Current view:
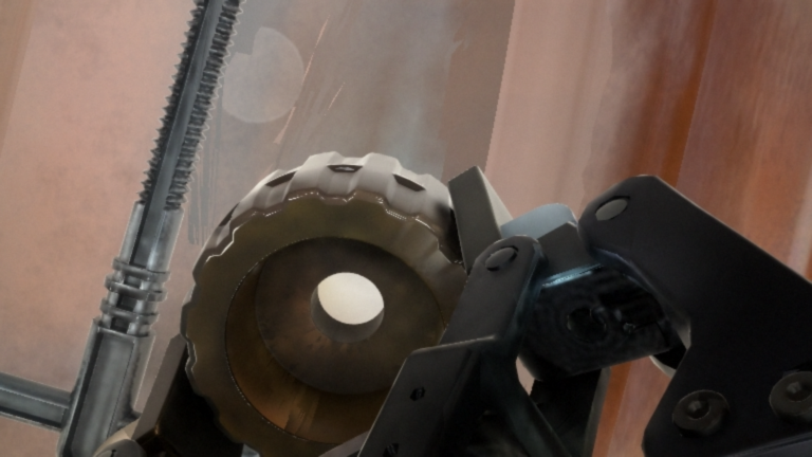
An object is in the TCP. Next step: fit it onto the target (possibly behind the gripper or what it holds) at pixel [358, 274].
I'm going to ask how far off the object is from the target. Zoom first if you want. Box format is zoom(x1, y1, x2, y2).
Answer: zoom(150, 67, 540, 457)
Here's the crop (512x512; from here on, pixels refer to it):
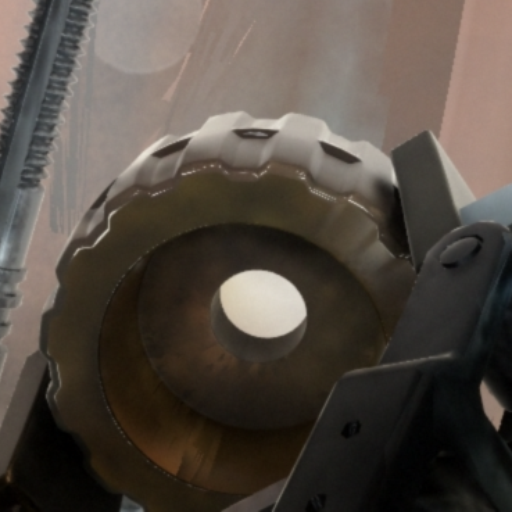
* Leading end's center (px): (266, 292)
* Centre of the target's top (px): (273, 272)
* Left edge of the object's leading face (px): (83, 290)
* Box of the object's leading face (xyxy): [82, 110, 450, 461]
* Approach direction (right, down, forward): [0.02, -0.13, 0.99]
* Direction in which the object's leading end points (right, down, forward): [0.05, -0.25, 0.97]
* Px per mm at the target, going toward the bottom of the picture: 5.8
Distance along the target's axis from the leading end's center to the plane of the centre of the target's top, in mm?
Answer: Can't tell exactly when looking along the axis: probably 1 to 21 mm. A look from the side would settle it.
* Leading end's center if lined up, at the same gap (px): (271, 278)
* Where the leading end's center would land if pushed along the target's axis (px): (268, 286)
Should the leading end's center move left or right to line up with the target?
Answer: Right
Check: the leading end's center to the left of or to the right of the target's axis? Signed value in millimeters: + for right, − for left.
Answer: -1
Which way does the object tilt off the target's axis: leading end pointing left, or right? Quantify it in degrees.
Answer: Right, 1°
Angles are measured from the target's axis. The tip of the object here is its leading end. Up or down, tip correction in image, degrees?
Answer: Down 7°
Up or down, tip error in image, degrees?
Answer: Up 7°
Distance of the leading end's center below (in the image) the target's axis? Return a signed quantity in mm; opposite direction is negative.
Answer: 2
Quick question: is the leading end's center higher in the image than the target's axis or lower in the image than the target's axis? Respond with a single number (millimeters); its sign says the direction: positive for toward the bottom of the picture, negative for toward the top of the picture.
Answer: 2
